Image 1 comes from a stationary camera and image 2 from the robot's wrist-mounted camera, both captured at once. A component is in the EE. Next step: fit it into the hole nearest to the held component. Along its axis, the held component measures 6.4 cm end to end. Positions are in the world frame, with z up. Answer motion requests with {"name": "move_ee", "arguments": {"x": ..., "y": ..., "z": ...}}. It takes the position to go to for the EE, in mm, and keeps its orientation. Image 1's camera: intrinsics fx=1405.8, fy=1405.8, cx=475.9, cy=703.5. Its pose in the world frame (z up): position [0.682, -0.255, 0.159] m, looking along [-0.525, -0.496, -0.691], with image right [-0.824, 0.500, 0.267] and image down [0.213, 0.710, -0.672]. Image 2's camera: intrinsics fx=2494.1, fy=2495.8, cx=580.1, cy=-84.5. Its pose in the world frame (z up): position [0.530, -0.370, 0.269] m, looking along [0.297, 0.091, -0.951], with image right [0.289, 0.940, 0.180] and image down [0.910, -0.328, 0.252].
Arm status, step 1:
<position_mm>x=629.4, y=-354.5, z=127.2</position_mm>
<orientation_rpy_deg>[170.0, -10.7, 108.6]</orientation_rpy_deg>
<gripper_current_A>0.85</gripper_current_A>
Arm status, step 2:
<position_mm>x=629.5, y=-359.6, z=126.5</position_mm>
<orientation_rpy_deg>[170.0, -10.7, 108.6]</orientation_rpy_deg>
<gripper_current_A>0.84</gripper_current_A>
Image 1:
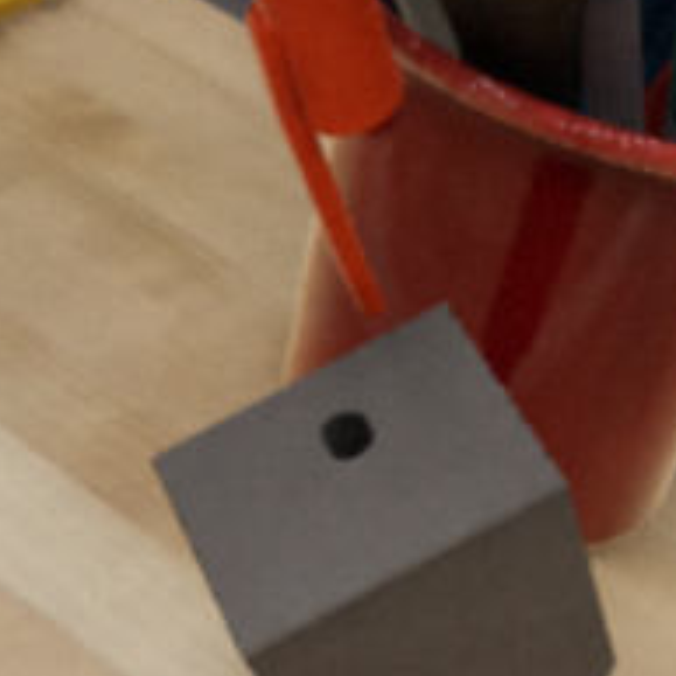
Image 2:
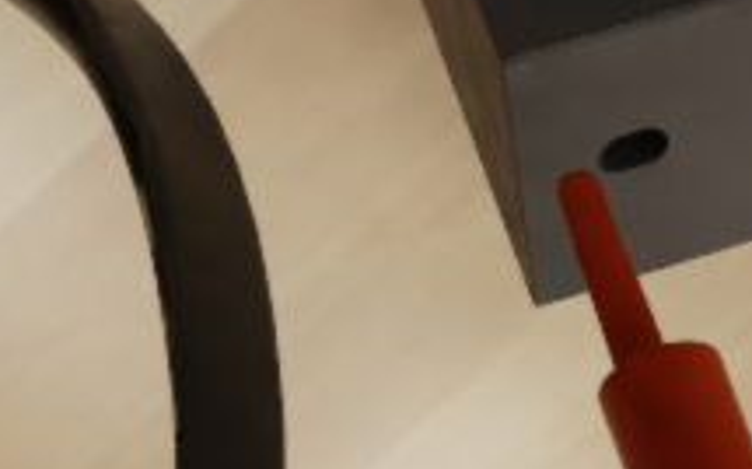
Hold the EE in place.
{"name": "move_ee", "arguments": {"x": 629.5, "y": -359.6, "z": 126.5}}
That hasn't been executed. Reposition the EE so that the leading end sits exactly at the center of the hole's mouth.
{"name": "move_ee", "arguments": {"x": 633.4, "y": -353.4, "z": 116.2}}
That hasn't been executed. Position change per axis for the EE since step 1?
x=0.1, y=-5.1, z=-0.7
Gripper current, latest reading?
0.84 A
